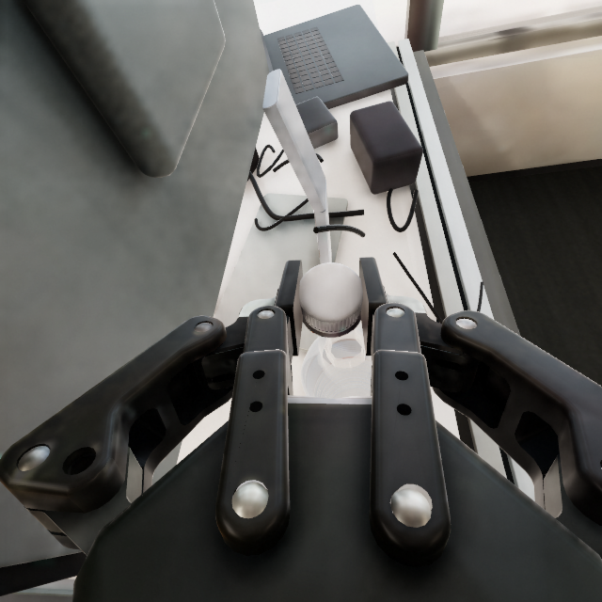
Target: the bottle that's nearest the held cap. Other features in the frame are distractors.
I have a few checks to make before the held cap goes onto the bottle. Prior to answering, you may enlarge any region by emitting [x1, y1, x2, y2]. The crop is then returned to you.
[250, 240, 390, 380]
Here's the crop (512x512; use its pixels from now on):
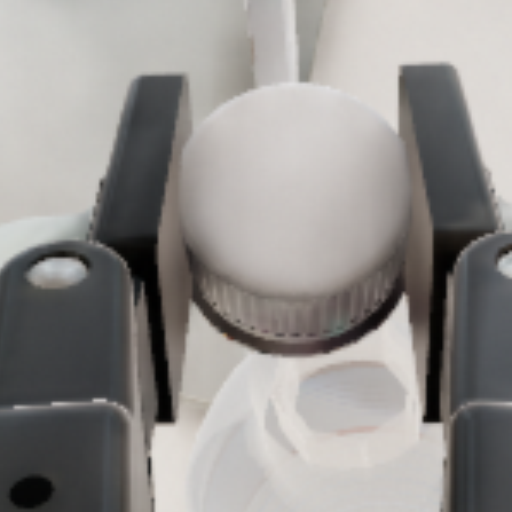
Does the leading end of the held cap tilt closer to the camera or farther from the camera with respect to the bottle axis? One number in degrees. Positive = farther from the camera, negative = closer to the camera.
6.4
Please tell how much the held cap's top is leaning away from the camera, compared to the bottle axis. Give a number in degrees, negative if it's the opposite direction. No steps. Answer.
-6.4
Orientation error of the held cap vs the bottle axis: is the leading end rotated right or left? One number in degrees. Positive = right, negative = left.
-4.0
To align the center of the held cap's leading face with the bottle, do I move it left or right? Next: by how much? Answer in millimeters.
3.4 mm right
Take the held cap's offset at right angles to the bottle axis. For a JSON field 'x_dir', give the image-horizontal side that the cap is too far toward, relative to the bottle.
left
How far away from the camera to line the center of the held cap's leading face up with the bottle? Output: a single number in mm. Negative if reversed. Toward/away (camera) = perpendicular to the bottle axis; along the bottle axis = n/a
-1.0
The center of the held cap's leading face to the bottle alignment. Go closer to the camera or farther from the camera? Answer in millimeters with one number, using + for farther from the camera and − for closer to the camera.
-1.0
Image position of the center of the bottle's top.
(346, 377)
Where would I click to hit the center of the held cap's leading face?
(295, 246)
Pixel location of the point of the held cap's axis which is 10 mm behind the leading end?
(294, 209)
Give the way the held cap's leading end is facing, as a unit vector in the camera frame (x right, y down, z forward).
[0.09, 0.42, 0.90]
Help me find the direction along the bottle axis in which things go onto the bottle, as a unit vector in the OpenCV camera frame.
[0.17, 0.51, 0.84]
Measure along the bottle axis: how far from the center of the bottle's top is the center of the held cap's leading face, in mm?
36.6 mm
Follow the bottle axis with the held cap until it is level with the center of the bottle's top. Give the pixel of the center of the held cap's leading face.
(320, 374)
